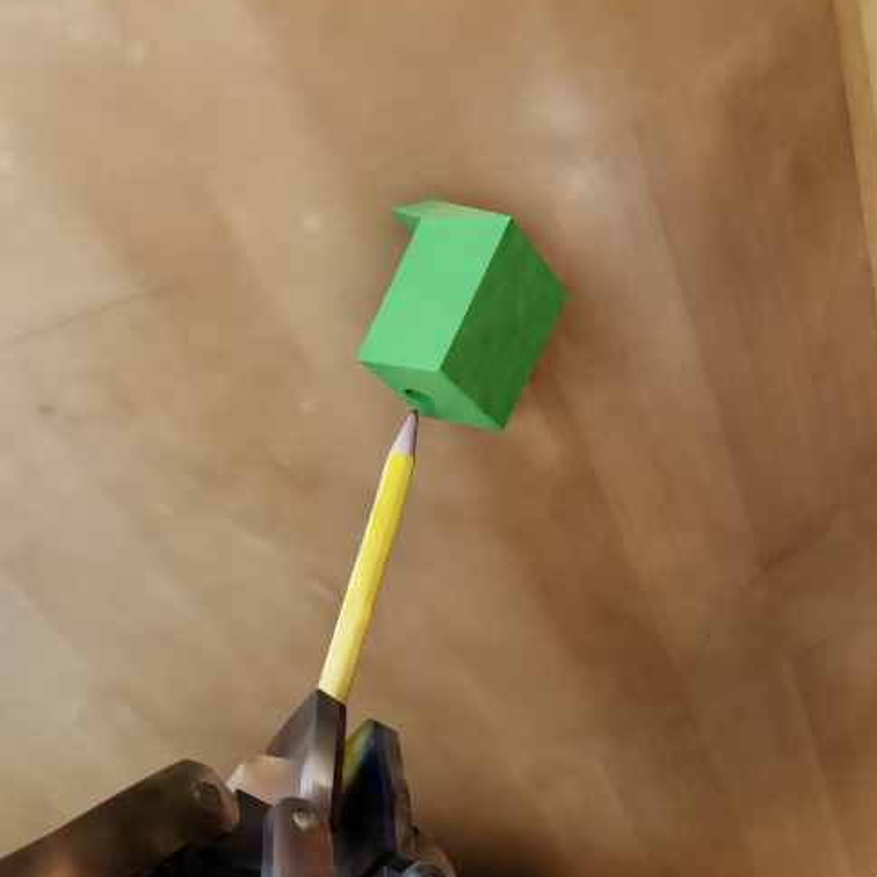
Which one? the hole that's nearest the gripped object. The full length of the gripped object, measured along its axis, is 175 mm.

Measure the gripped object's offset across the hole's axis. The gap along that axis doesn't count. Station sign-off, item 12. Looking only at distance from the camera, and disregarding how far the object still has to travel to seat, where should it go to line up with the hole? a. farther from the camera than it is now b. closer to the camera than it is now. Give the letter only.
b

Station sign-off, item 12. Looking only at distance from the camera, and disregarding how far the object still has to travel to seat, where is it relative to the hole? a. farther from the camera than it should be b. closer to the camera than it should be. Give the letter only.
a

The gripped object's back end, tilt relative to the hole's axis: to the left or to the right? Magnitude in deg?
Right, 7°

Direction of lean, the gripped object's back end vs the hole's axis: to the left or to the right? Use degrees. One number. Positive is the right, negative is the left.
7

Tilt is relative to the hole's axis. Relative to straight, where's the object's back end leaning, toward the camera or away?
It's leaning toward the camera.

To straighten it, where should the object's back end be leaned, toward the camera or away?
It should be leaned away from the camera.

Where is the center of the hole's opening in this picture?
[419, 397]

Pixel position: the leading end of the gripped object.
[415, 411]

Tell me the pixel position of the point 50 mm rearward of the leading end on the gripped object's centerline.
[365, 575]

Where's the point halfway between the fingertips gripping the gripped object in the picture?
[327, 739]

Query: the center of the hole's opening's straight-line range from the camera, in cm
22.8 cm

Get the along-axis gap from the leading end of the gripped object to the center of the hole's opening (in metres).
0.0022 m

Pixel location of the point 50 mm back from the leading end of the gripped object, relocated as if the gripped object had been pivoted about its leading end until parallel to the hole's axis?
[332, 586]

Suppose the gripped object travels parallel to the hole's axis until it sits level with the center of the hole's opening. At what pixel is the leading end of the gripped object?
[419, 403]
